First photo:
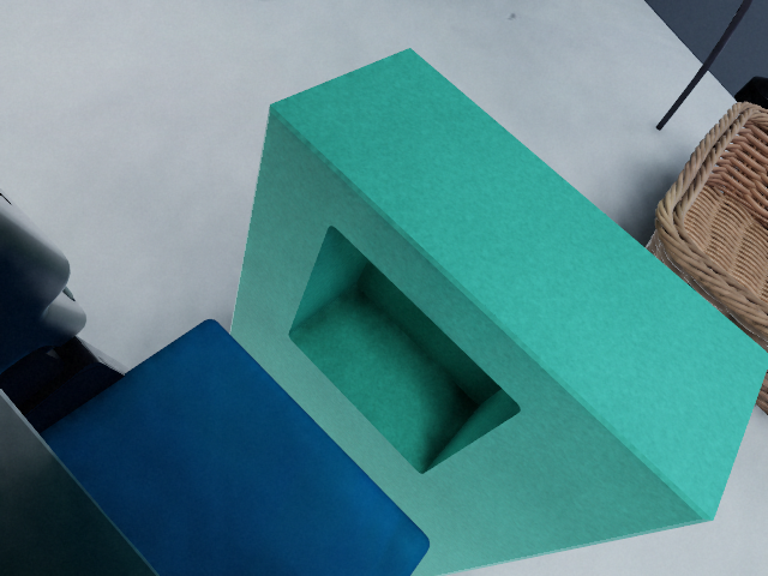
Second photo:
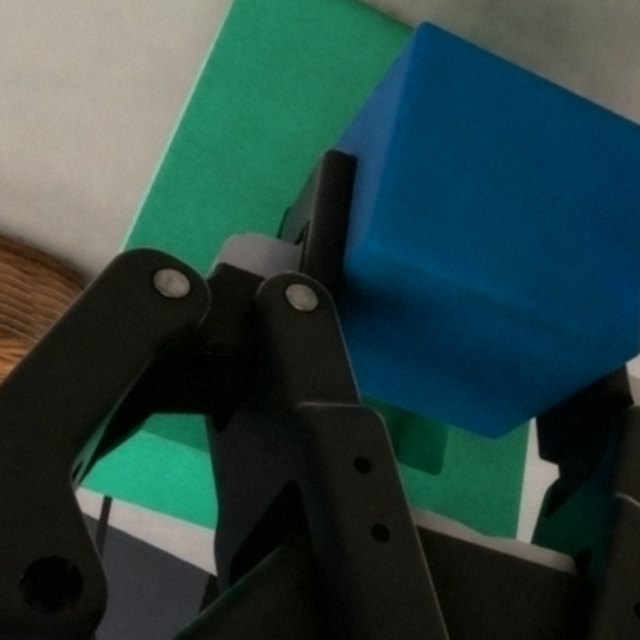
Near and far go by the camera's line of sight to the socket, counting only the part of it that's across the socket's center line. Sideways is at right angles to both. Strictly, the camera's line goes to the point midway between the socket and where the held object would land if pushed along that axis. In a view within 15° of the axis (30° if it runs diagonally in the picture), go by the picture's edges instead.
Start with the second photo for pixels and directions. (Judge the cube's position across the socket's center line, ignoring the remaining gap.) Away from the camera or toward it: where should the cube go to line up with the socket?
Away from it
